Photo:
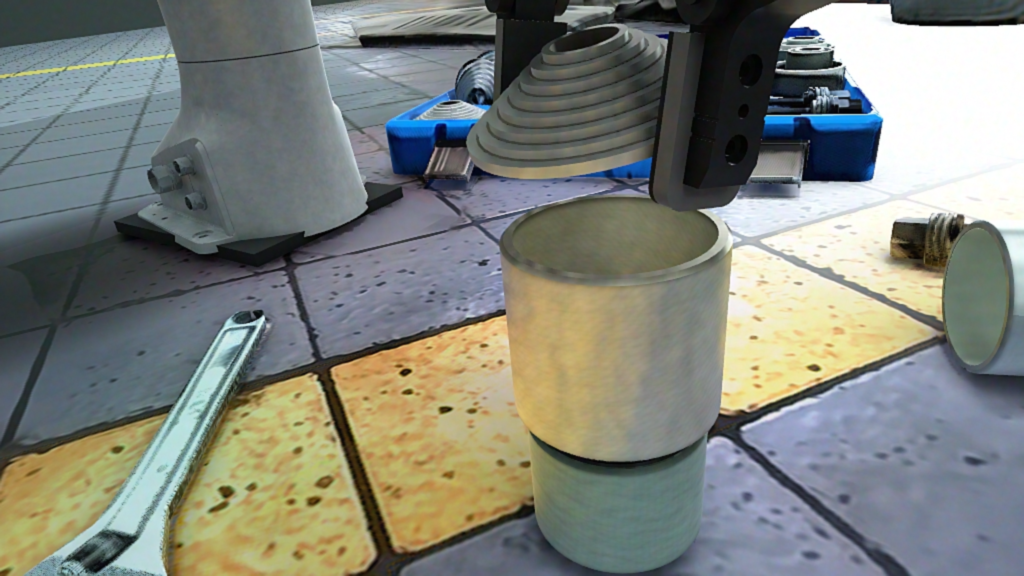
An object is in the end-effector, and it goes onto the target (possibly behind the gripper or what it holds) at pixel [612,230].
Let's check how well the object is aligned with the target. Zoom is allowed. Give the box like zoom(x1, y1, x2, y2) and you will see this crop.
zoom(350, 0, 810, 460)
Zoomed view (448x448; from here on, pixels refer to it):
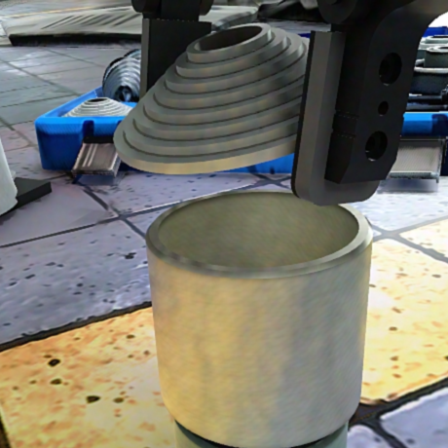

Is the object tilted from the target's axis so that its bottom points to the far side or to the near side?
Far side

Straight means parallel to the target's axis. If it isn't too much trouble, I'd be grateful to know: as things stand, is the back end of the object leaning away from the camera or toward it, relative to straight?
Toward

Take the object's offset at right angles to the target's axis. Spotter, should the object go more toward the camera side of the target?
No

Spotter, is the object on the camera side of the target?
Yes

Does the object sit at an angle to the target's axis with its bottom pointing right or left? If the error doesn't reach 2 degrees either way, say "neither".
Right

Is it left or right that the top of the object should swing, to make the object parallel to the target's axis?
Right
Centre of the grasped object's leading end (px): [243, 112]
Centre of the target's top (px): [256, 224]
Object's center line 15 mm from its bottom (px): [232, 60]
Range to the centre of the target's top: 19.8 cm
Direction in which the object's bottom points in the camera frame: [0.27, 0.81, 0.53]
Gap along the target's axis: 35 mm
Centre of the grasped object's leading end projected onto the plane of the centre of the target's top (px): [245, 226]
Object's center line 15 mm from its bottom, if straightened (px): [242, 57]
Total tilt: 12 degrees
